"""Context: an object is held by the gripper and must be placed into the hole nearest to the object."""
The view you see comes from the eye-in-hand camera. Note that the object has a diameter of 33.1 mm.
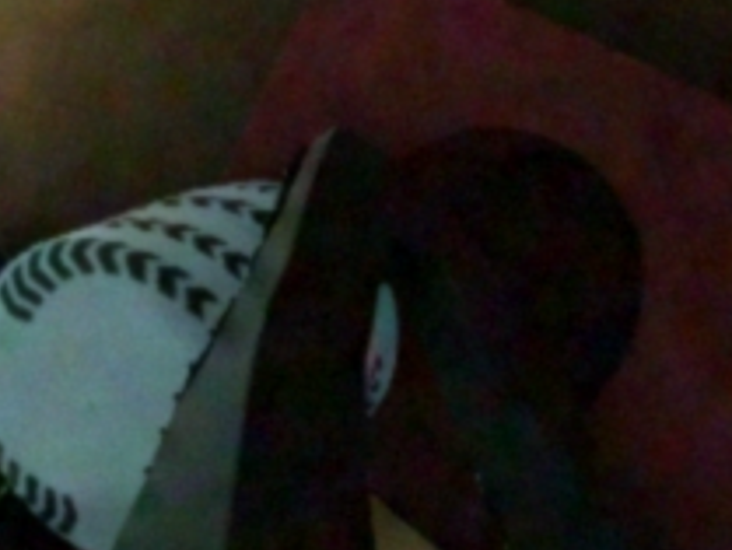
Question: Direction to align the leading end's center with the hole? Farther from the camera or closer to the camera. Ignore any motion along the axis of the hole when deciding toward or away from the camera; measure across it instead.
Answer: Closer
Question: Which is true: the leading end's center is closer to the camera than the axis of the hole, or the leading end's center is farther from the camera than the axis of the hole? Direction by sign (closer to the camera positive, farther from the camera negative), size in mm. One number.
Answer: -22
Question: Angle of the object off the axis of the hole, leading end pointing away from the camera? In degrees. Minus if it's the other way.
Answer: 4
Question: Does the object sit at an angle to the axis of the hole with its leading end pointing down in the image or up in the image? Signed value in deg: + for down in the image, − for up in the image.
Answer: -13
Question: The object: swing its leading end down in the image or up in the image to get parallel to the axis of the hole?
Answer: Down
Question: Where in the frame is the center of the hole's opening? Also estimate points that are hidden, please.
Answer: (475, 286)
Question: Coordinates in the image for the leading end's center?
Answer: (269, 318)
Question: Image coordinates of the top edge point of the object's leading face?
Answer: (250, 180)
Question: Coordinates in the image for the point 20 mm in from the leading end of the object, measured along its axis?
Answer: (174, 367)
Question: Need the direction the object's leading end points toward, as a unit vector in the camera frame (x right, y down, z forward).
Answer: [0.54, -0.27, 0.80]
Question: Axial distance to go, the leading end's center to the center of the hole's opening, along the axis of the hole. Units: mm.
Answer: 7 mm
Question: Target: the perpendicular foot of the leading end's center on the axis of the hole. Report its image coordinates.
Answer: (448, 285)
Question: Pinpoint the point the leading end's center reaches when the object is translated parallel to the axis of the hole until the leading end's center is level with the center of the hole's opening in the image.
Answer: (300, 317)
